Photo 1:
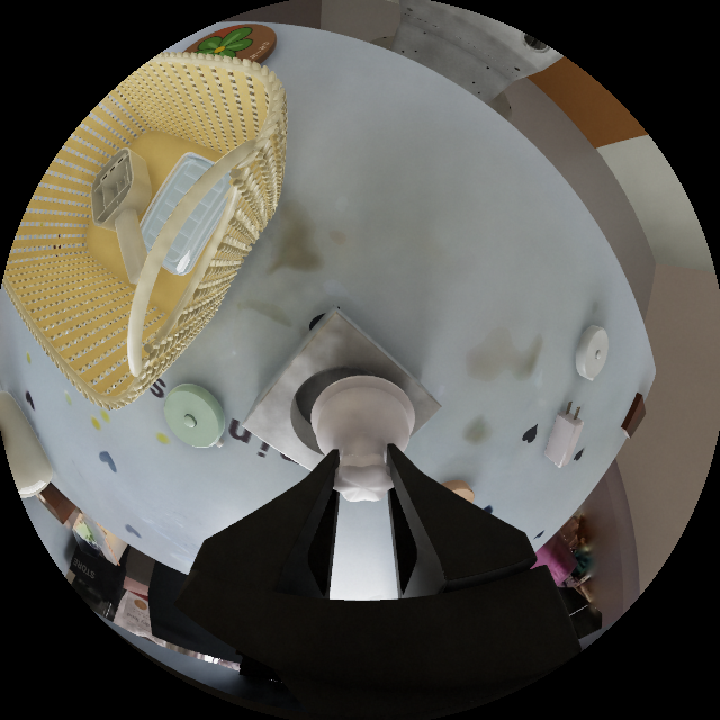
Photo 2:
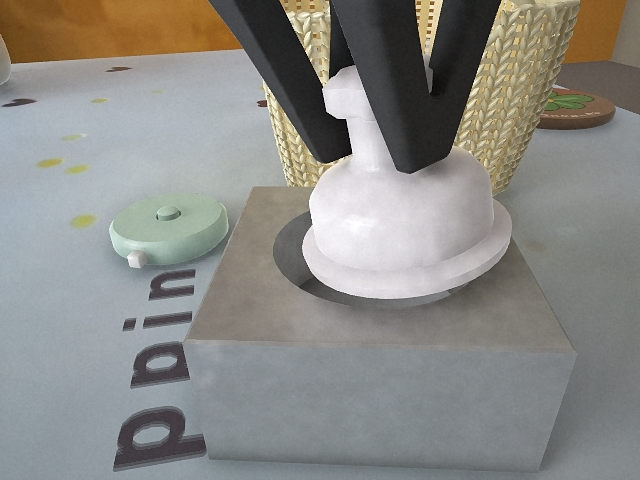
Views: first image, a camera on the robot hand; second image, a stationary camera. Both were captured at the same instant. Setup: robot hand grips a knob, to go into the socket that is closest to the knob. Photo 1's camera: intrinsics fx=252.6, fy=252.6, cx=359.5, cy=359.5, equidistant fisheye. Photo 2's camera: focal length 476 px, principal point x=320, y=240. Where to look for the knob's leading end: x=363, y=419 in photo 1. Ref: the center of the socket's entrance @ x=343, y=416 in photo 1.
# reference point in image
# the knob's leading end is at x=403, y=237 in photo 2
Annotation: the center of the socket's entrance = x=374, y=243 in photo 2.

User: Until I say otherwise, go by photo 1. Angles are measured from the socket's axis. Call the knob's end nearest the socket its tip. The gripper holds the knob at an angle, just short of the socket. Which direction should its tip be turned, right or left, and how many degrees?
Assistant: Left, 9 degrees

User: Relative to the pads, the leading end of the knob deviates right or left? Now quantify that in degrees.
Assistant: 0°

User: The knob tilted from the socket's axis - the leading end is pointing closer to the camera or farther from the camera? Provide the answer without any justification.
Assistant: Closer

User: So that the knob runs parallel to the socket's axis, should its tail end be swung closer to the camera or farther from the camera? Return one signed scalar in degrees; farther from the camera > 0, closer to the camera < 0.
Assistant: -6
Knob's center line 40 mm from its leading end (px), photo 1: x=363, y=480
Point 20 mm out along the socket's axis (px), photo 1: x=347, y=437
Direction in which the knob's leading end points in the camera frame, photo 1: [0.01, -0.41, 0.91]
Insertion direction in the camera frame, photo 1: [-0.13, -0.29, 0.95]
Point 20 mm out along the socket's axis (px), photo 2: x=377, y=177
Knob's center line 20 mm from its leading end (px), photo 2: x=393, y=166
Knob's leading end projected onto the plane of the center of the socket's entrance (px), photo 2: x=402, y=256
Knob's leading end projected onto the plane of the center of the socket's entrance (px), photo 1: x=361, y=414

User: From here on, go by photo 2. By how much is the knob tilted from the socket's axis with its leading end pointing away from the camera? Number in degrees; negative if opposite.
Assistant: 0
